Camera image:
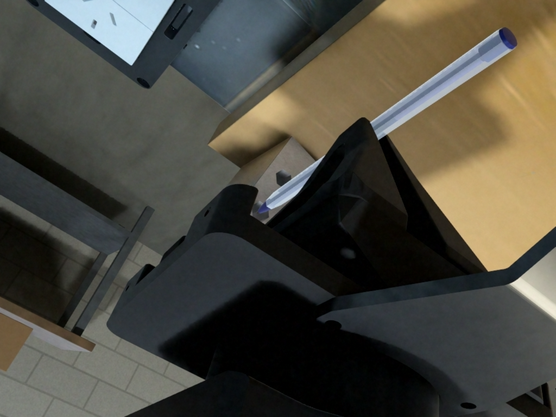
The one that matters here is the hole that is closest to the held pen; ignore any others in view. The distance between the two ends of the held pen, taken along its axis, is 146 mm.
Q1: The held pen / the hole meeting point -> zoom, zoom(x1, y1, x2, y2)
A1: zoom(230, 140, 330, 240)
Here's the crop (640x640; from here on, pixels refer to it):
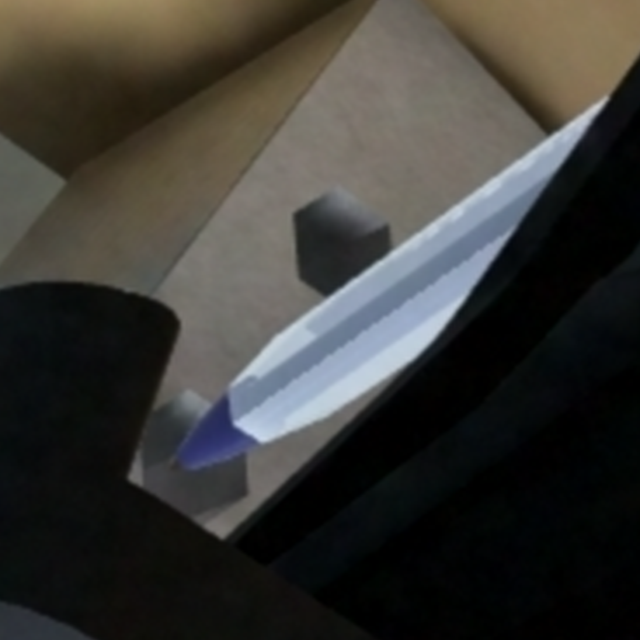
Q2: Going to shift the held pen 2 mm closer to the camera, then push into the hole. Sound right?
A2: No. That move goes the wrong way. Swing the held pen's rear end 7° down in the image and 3° closer to the camera, pivoting on its leading end. Move the held pen 2 mm farther from the camera. Then push it straight in.
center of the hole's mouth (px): (194, 458)
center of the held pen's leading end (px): (173, 466)
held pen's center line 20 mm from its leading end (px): (305, 375)
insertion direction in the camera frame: [-0.54, 0.23, 0.81]
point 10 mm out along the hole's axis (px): (259, 430)
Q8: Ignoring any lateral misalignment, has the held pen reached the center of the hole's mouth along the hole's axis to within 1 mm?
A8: yes
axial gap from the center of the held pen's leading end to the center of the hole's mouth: 0 mm
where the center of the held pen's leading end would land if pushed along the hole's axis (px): (172, 466)
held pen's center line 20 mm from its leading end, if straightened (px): (308, 408)
